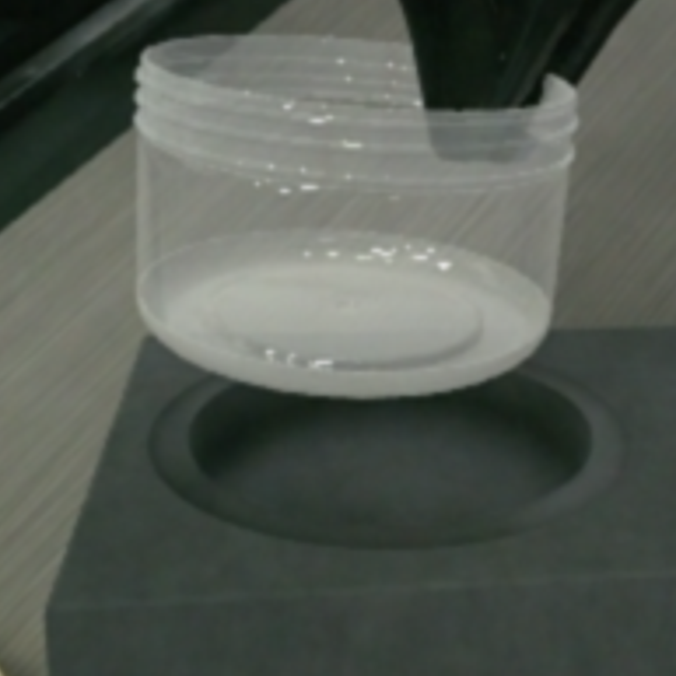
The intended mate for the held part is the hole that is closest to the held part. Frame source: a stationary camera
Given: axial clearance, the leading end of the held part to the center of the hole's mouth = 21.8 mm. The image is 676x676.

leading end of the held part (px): (347, 322)
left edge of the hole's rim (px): (190, 424)
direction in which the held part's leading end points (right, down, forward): [-0.10, 0.95, 0.29]
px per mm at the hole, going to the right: 4.8

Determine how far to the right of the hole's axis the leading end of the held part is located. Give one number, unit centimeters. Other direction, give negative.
-1.0

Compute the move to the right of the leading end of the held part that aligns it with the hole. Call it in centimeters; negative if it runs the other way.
1.0
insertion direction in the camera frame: [-0.05, 0.96, 0.27]
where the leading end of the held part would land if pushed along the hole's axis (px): (346, 421)
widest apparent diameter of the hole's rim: 405 px
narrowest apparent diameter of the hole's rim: 173 px

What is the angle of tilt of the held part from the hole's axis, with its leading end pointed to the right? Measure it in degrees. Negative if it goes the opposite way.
-3

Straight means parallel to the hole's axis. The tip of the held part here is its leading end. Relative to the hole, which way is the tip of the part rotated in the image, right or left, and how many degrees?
Left, 3 degrees
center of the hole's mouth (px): (394, 424)
